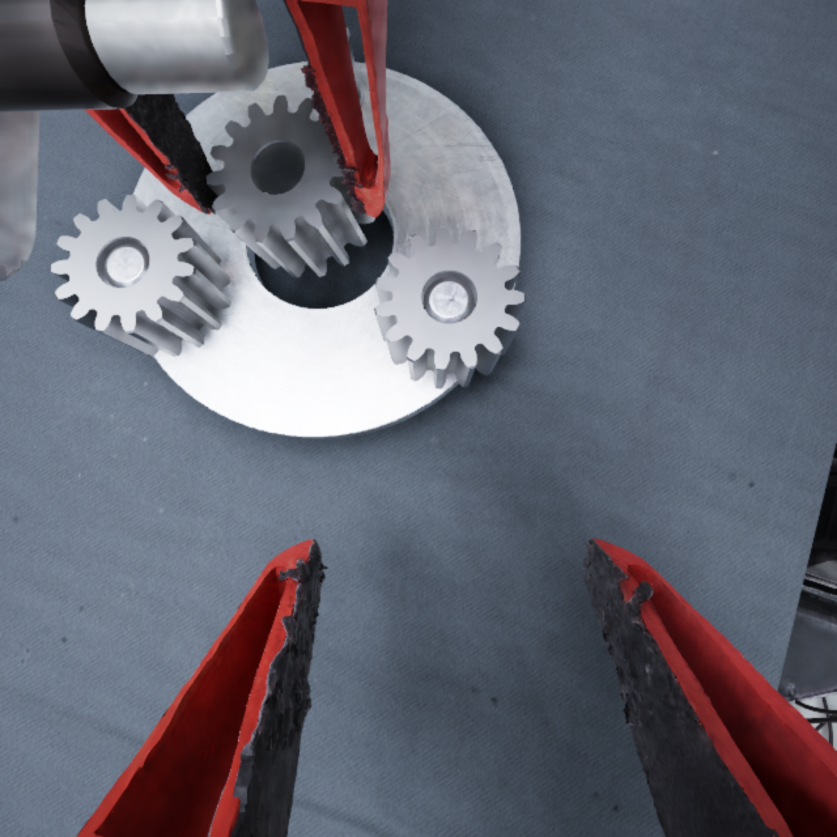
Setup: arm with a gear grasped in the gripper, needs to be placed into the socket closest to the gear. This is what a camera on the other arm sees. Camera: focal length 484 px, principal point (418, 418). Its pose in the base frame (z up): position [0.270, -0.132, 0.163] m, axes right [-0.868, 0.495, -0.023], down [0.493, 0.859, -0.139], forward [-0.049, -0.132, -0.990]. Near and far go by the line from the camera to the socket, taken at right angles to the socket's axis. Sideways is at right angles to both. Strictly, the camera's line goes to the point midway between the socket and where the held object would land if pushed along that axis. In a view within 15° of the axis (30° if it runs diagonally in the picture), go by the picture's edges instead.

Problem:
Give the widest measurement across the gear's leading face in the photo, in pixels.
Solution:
131 px
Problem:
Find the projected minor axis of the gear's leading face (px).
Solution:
118 px
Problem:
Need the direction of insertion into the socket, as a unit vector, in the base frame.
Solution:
[0.00, 0.00, -1.00]
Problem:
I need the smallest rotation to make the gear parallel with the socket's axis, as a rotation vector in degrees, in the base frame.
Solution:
[-1, -7, 0]
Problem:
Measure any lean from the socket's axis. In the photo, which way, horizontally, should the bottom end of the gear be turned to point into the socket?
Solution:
Left
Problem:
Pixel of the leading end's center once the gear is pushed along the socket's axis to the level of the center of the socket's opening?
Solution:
(318, 231)
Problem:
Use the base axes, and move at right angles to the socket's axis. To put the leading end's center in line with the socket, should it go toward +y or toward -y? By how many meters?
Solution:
+y, 0.002 m
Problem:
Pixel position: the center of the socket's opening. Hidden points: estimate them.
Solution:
(319, 237)
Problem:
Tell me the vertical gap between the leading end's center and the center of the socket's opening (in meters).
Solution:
0.010 m
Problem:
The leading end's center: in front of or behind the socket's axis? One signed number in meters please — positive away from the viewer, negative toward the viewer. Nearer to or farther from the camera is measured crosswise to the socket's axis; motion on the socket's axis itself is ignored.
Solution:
0.002
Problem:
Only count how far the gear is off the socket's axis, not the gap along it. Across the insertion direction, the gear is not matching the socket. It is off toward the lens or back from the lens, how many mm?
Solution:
Back from the lens, 2 mm.
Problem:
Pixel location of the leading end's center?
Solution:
(311, 215)
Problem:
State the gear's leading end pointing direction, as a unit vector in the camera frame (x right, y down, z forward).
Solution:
[0.14, 0.09, 0.99]
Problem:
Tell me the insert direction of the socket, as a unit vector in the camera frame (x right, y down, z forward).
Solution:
[0.02, 0.14, 0.99]
